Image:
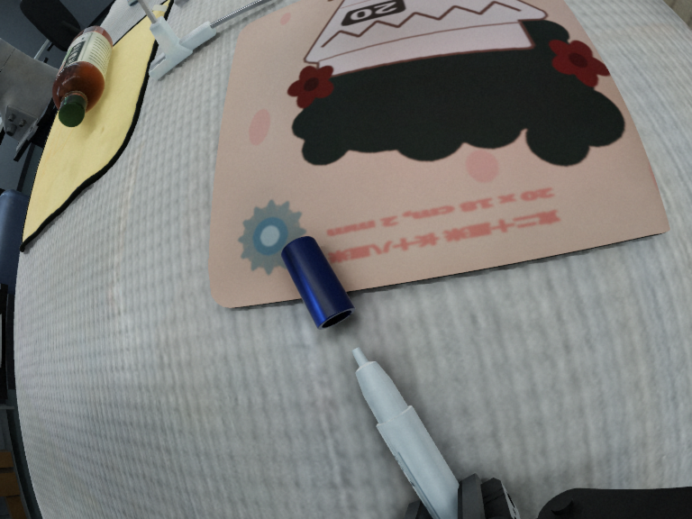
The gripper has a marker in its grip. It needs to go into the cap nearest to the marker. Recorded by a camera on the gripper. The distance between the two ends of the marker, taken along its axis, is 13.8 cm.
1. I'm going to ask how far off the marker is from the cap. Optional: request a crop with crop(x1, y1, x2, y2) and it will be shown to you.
crop(300, 280, 450, 430)
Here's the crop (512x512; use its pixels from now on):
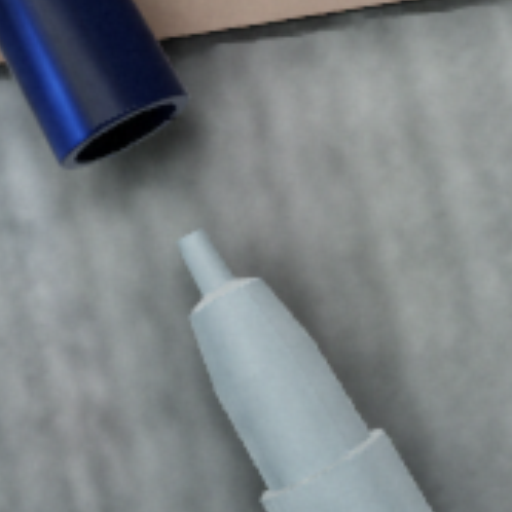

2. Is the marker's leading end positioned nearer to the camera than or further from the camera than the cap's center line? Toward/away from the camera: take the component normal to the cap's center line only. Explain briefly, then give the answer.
Leading end at [189, 235], cap at [126, 133]
Gap along the axis ≈ 11.8 mm
Pushed straight in, it lands at [132, 135]
Its miss has a component of 4.6 px further from the camera
Scale that way ≈ 2.06 px/mm
Offset = 4.6 / 2.06 = 2.2 mm
=> Further
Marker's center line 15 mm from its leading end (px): [263, 365]
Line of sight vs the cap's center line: 78°
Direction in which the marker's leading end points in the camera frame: [-0.48, -0.80, 0.36]
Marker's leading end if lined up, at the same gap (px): [184, 236]
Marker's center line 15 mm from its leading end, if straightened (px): [264, 365]
